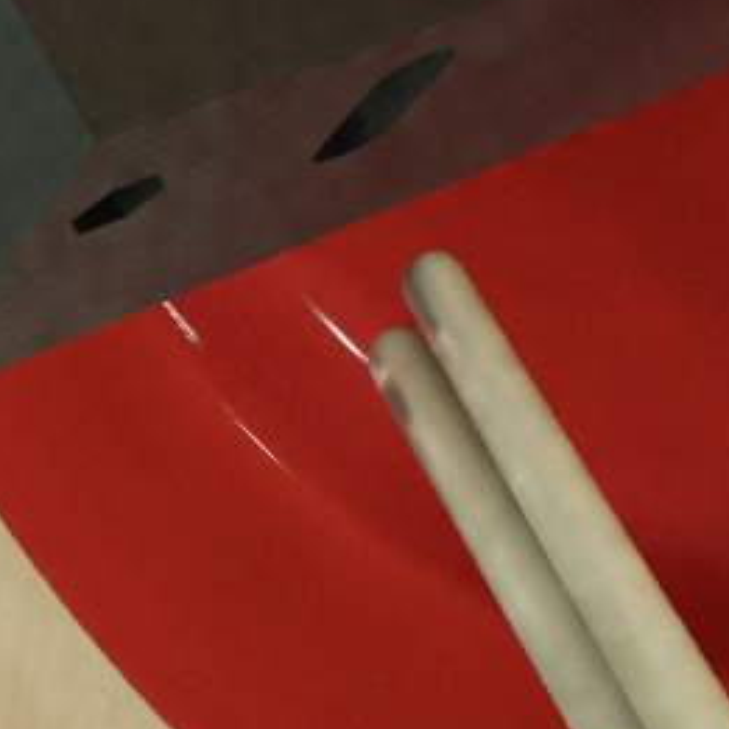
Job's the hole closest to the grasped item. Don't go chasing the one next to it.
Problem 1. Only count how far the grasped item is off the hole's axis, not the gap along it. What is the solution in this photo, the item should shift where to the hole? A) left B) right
B
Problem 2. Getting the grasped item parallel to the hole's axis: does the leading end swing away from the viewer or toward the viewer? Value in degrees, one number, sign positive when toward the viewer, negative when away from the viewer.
20
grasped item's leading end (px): [405, 303]
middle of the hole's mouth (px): [383, 106]
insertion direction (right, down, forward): [-0.54, -0.82, 0.20]
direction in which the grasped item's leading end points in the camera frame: [-0.52, -0.68, 0.51]
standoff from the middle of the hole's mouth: 11.2 mm
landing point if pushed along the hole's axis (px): [311, 146]
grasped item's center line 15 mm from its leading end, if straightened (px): [535, 520]
